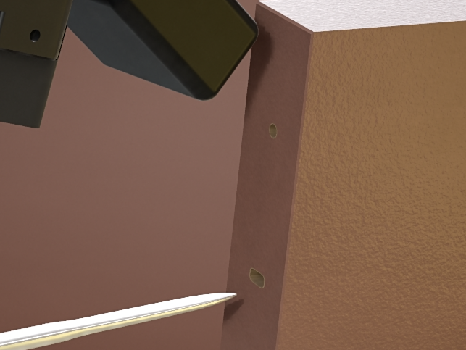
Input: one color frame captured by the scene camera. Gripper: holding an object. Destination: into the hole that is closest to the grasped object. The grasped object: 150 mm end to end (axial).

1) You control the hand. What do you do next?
Tilt the object's back end 4 degrees up in the image and 7 degrees away from the camera, pivoting on its leading end. Move the object 3.2 mm up in the image. Then slide it straight in.
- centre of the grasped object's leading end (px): (235, 294)
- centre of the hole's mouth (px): (257, 278)
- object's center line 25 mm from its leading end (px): (152, 311)
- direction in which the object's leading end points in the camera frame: [0.79, -0.16, 0.59]
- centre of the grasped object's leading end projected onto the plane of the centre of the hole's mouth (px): (258, 291)
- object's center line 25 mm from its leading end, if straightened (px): (145, 306)
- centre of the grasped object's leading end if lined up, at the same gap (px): (234, 281)
